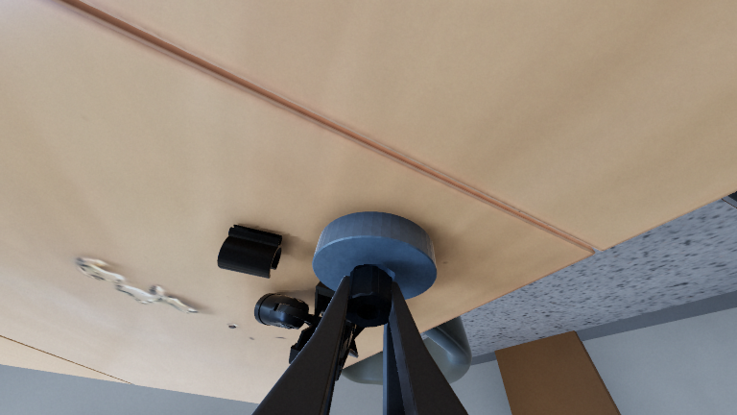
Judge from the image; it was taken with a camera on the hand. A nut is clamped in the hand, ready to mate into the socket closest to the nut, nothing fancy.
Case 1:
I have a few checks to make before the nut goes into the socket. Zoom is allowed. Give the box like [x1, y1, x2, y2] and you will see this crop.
[330, 210, 440, 320]
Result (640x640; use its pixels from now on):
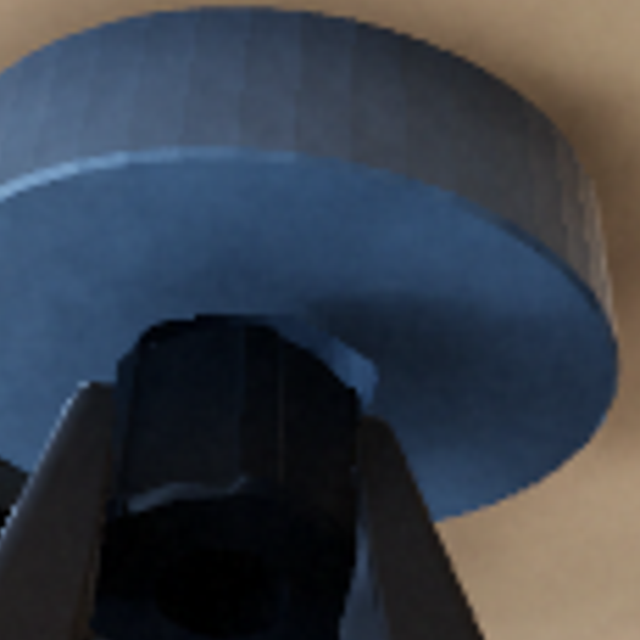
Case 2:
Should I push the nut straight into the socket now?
Not yet. Tilt the nut's back end 2° left and 16° to the far side, pivoting on its leading end. Move the nut 1 mm right and 8 mm to the far side. Then push it straight in.
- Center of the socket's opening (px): (249, 382)
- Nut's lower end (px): (229, 416)
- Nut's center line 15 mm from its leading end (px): (222, 584)
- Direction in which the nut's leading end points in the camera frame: [0.04, -0.48, 0.88]
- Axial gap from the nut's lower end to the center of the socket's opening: 8 mm
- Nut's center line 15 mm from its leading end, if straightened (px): (211, 613)
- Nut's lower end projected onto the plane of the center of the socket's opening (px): (237, 332)
